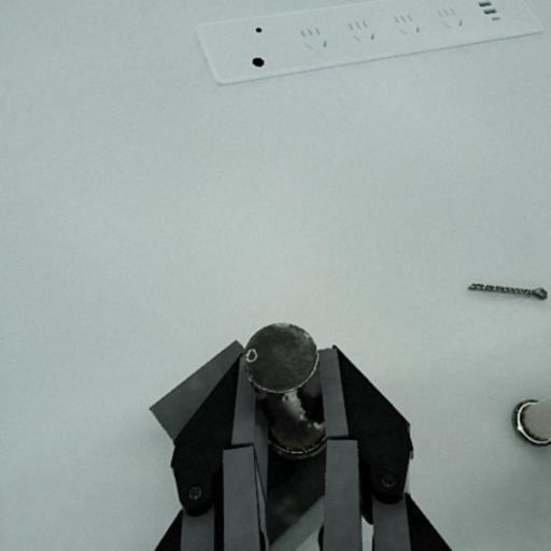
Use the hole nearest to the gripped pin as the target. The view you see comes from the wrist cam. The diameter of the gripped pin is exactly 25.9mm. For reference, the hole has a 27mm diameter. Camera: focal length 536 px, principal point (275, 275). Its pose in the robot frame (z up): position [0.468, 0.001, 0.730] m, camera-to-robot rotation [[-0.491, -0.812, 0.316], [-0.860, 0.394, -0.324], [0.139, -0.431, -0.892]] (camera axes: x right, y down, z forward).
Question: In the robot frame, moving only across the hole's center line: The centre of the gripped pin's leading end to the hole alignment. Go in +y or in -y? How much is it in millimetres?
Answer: +y, 15.7 mm
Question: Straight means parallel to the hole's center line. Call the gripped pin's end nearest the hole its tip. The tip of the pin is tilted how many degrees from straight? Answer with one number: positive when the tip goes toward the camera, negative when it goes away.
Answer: -4.1°
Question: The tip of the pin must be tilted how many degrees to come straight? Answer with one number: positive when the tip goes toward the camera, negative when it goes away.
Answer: +4.1°
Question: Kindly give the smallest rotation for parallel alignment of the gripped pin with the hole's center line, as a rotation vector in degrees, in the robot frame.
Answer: [1, 4, -1]
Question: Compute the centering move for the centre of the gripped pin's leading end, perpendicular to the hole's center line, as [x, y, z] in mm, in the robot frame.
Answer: [-0.6, 15.7, -2.2]
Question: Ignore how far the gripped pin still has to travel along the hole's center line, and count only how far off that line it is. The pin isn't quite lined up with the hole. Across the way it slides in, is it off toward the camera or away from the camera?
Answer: away
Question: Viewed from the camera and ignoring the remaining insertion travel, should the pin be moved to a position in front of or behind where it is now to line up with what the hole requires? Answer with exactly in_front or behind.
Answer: in_front
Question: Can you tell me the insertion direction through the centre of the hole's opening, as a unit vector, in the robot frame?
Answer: [-0.26, -0.14, -0.95]
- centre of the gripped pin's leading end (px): (298, 423)
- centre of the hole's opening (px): (263, 451)
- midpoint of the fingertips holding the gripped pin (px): (292, 385)
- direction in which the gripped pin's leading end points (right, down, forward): [0.11, 0.51, 0.85]
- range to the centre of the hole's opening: 20.6 cm
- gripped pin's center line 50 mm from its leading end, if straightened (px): (283, 364)
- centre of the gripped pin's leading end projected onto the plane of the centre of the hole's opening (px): (299, 428)
